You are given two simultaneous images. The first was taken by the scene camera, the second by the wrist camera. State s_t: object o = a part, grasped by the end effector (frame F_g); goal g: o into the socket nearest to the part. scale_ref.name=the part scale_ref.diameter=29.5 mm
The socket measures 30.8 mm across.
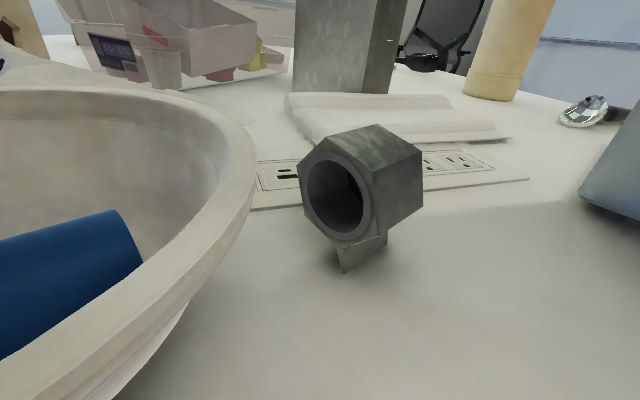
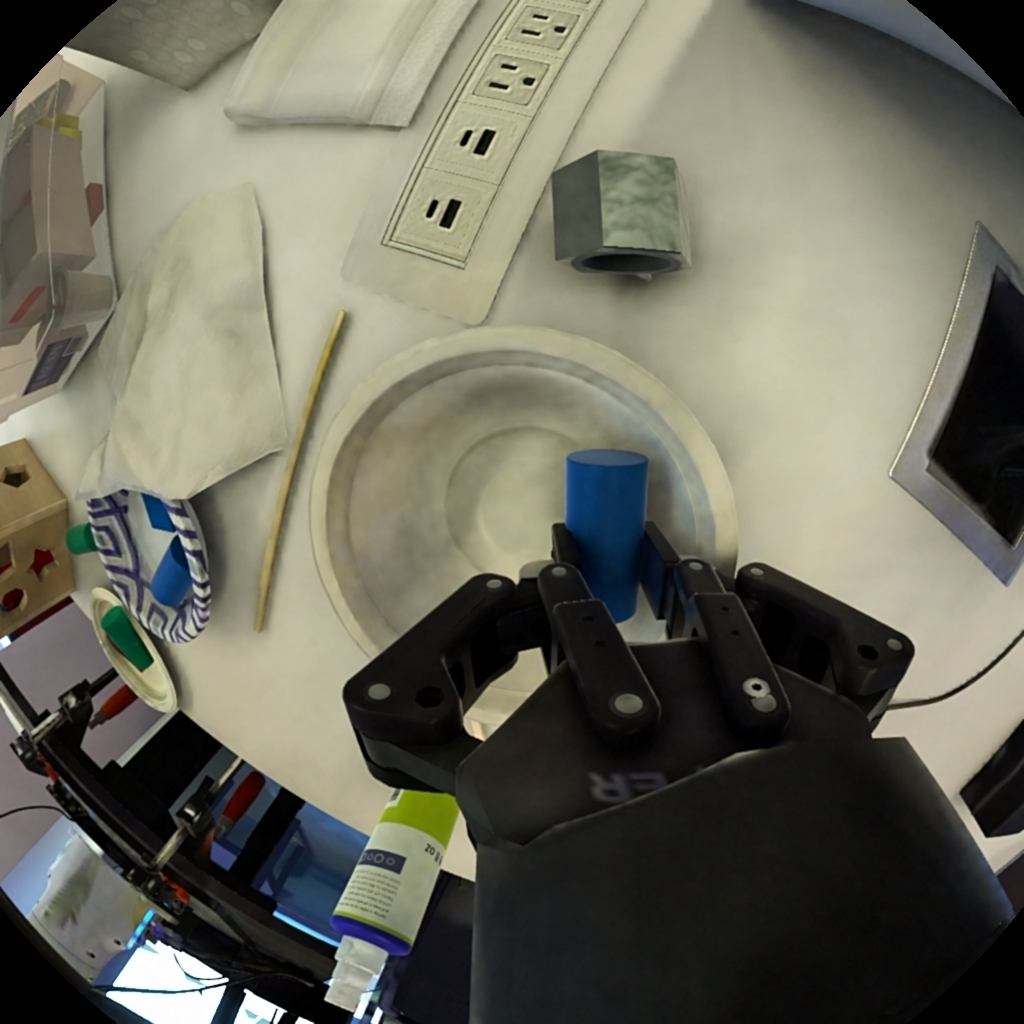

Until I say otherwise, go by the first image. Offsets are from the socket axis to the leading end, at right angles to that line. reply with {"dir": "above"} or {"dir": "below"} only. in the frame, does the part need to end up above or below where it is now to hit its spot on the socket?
{"dir": "below"}

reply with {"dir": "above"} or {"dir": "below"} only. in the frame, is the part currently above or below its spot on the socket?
{"dir": "above"}

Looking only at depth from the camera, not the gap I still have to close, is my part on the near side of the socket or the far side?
It's on the far side.

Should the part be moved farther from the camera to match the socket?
No

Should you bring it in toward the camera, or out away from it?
In toward the camera
